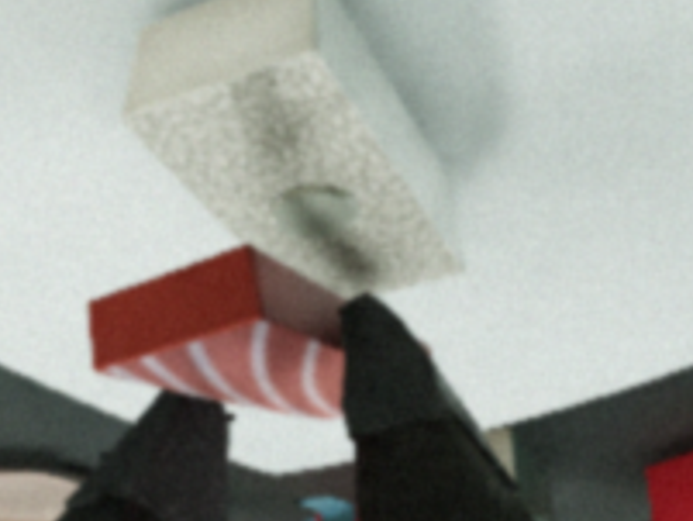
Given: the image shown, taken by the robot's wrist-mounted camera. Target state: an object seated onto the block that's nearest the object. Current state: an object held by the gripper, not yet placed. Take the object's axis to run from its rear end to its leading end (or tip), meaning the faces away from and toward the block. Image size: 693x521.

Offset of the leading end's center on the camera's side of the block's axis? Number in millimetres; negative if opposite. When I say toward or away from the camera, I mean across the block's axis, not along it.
-0.9

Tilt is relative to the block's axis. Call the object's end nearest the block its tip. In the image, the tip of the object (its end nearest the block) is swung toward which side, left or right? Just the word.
left

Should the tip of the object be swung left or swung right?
It should be swung right.

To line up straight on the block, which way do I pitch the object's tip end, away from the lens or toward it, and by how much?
Away from the lens, 9°

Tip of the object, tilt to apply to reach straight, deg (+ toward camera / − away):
-9°
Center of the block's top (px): [315, 217]
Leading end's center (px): [293, 330]
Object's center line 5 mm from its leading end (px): [299, 359]
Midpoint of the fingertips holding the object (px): [275, 340]
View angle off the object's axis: 74°
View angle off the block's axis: 56°

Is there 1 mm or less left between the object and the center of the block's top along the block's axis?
No
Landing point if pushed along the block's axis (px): [294, 220]
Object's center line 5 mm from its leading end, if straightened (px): [293, 358]
